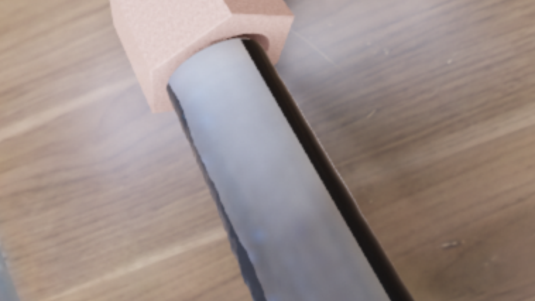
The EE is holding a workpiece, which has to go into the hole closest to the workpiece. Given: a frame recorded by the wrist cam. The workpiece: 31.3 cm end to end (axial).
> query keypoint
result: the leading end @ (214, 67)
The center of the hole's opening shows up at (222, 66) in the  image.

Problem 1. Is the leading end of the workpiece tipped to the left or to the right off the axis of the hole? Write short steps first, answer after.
Leading end at (214, 67)
50 mm back along its center line: (268, 172)
If it were straight, that would be at (271, 170)
The difference has a component of 3.5 px to the left
At about 2.58 px/mm, that's 3.5 / 2.58 = 1.4 mm
Its back end leans asin(1.4 / 50) = 2° that way, so its leading end points to the right
Final answer: Right
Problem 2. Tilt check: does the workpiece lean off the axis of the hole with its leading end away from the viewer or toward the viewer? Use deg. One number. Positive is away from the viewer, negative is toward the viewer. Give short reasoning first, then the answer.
If it were straight, the workpiece would be seen about 65° from end-on
It's seen about 65° from end-on
Its back end leans 65 - 65 = 0°
Final answer: 0
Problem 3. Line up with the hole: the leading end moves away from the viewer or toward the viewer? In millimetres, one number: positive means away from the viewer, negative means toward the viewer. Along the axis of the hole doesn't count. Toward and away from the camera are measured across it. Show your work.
Leading end at (214, 67), hole at (222, 66)
Gap along the axis ≈ 1.7 mm
Pushed straight in, it lands at (212, 64)
Its miss has a component of 6.7 px toward the viewer
Scale that way ≈ 0.93 px/mm
Offset = 6.7 / 0.93 = 7.2 mm
Final answer: 7.2
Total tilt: 2°
